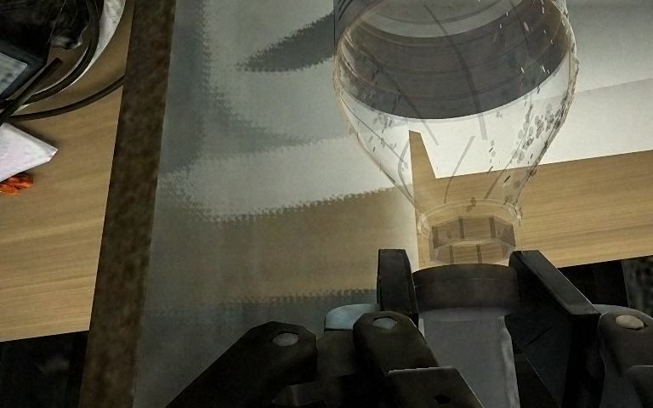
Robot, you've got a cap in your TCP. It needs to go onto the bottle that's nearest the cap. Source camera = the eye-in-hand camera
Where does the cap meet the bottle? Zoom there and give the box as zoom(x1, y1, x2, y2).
zoom(360, 200, 550, 390)
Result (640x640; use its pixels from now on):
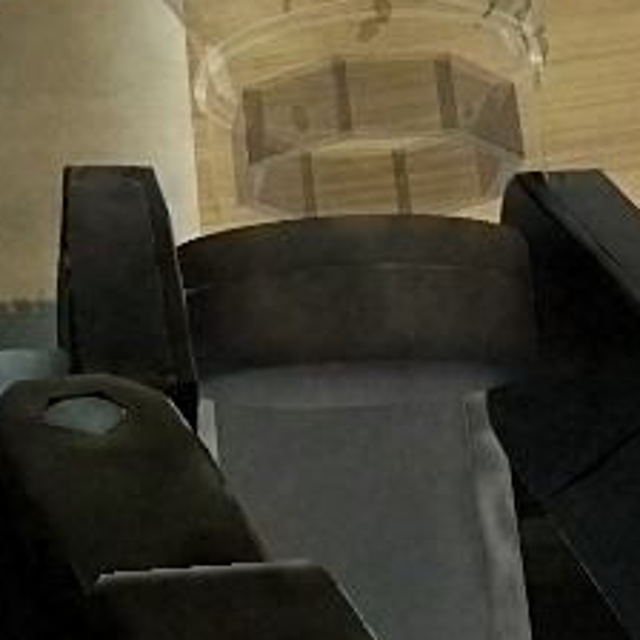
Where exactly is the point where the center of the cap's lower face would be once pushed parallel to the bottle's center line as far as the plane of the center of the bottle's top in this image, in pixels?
(333, 187)
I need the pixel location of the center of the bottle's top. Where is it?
(377, 182)
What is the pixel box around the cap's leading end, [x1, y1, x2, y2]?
[158, 212, 527, 287]
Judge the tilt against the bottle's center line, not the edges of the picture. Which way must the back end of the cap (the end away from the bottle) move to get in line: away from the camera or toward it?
Toward it
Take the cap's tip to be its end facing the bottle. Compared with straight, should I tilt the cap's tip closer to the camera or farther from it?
Farther from the camera.
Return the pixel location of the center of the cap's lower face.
(340, 252)
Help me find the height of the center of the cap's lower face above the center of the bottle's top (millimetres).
5.1 mm
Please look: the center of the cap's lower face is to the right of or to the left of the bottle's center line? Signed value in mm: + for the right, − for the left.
-3.2
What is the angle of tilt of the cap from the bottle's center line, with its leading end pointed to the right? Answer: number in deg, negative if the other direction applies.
+1
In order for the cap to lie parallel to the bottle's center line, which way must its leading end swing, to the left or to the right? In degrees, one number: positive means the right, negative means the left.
-1
